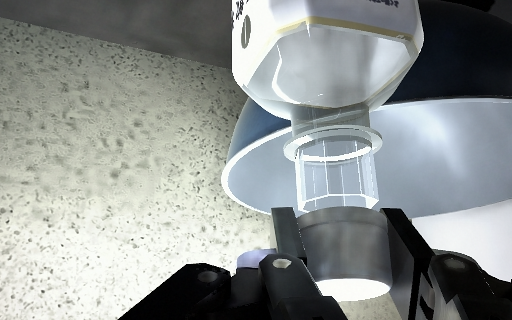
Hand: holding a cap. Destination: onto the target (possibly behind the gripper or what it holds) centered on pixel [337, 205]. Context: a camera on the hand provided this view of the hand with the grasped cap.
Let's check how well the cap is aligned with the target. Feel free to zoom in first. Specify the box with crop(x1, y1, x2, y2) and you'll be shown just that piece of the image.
crop(260, 140, 410, 290)
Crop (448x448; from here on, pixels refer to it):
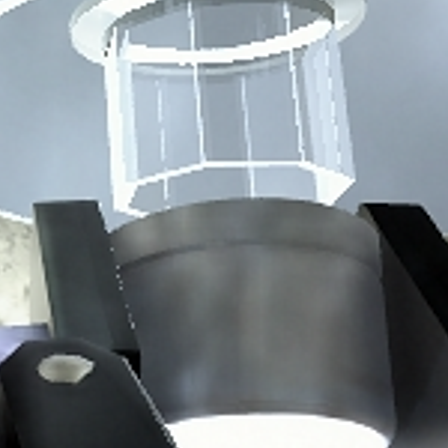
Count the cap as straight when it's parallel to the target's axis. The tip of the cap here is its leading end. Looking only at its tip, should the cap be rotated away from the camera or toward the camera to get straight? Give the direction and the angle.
Toward the camera, 9°
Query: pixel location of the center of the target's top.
(230, 195)
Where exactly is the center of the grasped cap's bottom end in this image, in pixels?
(232, 253)
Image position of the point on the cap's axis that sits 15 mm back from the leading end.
(243, 387)
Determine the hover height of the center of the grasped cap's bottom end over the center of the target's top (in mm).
5.6
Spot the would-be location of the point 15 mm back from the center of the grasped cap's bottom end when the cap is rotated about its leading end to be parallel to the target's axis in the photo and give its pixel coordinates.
(244, 392)
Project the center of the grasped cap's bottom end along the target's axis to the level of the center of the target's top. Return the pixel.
(227, 203)
